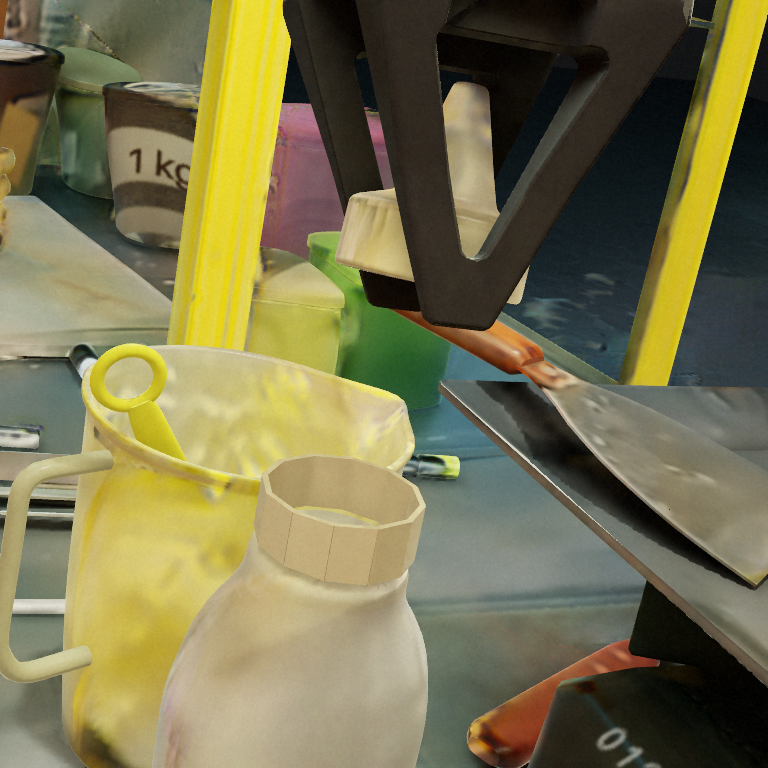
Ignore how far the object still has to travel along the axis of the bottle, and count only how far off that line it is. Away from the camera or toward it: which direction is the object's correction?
Toward the camera.

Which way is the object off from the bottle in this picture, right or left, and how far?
Right, 9.9 mm

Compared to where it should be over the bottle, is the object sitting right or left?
right

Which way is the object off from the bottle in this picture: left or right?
right

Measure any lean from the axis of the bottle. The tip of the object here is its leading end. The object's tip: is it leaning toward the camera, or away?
toward
